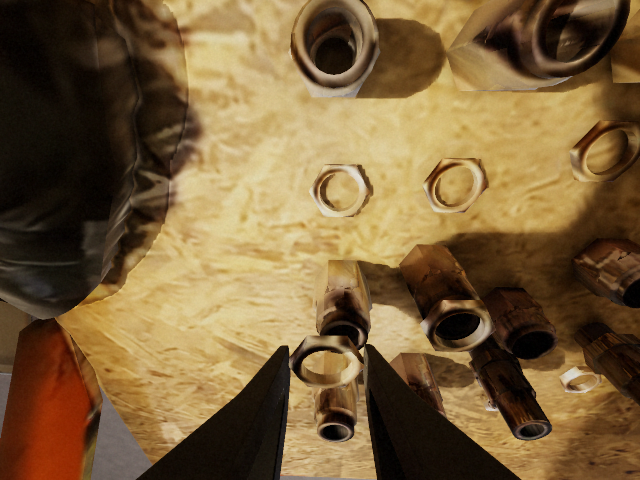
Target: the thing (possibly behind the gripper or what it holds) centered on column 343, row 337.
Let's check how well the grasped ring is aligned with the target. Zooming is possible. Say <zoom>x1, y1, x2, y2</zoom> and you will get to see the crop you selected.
<zoom>240, 260, 390, 410</zoom>
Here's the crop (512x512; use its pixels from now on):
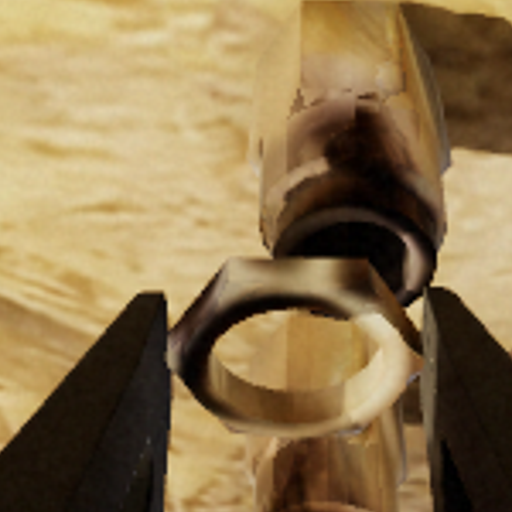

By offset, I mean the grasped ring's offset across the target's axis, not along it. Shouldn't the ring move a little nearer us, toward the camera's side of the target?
No

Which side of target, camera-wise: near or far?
Near.

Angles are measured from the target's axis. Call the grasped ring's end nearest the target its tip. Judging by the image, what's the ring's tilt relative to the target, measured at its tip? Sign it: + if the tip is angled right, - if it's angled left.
-2°

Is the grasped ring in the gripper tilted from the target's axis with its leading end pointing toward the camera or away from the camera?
Toward

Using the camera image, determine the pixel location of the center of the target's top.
[354, 263]

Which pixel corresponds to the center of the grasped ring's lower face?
[295, 337]

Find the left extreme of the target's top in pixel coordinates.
[270, 263]

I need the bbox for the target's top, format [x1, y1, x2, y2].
[271, 201, 437, 321]

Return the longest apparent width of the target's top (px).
166 px

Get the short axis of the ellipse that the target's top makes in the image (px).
119 px

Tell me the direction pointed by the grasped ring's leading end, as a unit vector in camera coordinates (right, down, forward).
[0.01, -0.49, 0.87]

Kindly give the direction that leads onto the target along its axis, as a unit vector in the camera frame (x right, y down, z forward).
[0.04, -0.46, 0.89]

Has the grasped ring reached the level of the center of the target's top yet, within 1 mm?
No

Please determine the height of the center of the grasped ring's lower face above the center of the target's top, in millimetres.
14.8 mm

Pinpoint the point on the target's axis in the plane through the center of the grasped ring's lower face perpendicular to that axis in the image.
[358, 364]

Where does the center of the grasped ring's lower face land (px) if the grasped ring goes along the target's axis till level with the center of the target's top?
[297, 238]
